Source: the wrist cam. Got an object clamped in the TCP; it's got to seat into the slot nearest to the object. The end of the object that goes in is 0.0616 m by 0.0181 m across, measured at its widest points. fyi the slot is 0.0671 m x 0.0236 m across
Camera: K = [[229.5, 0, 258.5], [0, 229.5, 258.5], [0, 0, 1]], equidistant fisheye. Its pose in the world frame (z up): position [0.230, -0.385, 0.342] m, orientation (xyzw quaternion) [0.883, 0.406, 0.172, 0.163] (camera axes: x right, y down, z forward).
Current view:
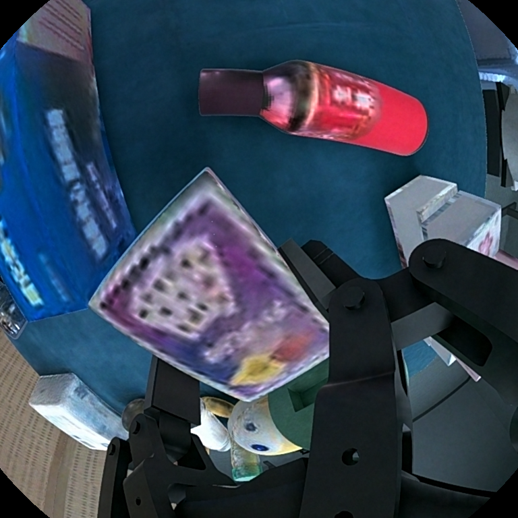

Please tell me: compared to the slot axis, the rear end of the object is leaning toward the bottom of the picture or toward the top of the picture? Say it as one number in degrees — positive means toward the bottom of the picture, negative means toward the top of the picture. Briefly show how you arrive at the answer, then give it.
Leading end at (292, 364)
50 mm back along its center line: (227, 314)
If it were straight, that would be at (225, 313)
The difference has a component of 2.0 px toward the bottom of the picture
At about 1.88 px/mm, that's 2.0 / 1.88 = 1.1 mm
Its rear end leans asin(1.1 / 50) = 1° that way, so its leading end points toward the top of the picture
Final answer: 1

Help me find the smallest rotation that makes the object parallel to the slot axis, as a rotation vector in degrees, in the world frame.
[0, -1, 1]

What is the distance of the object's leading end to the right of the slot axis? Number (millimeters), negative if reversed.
1.9

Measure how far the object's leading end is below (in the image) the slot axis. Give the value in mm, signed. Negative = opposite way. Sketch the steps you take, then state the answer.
Leading end at (292, 364), slot at (328, 378)
Gap along the axis ≈ 55.8 mm
Pushed straight in, it lands at (333, 391)
Its miss has a component of 14.9 px toward the bottom of the picture
Scale that way ≈ 1.23 px/mm
Offset = 14.9 / 1.23 = 12.1 mm
Final answer: 12.1

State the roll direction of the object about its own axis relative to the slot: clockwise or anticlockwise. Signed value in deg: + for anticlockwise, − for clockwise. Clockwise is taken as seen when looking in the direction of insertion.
1

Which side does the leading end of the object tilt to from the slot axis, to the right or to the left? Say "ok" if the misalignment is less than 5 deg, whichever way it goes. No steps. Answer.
ok

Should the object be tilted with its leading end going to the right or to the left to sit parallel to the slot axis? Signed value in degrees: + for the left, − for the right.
-1

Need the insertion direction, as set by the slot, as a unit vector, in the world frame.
[1.00, 0.00, 0.00]
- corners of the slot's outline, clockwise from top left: (287, 387), (359, 340), (375, 363), (295, 412)
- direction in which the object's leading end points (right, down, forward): [0.60, 0.66, 0.46]
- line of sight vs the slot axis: 31 deg
